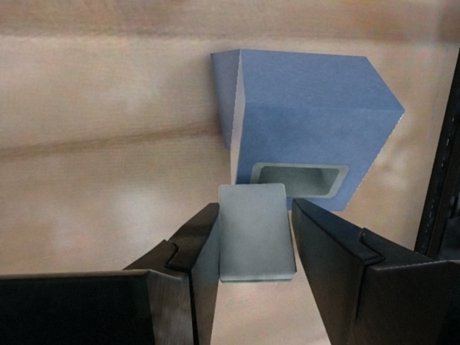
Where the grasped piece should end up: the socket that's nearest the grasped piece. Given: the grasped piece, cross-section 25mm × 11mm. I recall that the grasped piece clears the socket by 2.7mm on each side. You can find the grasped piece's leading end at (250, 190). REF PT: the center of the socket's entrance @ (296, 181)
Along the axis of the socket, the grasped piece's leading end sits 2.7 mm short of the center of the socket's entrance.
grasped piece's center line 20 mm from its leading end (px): (254, 238)
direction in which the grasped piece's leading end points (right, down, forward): [-0.02, -0.83, 0.56]
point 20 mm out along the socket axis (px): (306, 224)
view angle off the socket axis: 51°
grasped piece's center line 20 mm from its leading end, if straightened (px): (254, 234)
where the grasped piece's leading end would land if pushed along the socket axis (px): (250, 184)

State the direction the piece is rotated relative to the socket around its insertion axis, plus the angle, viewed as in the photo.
counterclockwise, 5°

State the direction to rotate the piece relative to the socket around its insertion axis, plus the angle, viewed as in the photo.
clockwise, 5°

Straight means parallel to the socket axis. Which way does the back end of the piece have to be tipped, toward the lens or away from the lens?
Toward the lens

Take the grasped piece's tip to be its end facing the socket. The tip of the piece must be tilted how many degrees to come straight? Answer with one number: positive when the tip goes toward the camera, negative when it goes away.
-8°

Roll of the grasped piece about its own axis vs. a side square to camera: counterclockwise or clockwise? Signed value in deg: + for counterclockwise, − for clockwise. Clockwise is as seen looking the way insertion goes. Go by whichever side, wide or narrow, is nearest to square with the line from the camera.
-4

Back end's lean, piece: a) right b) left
b

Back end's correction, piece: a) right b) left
a
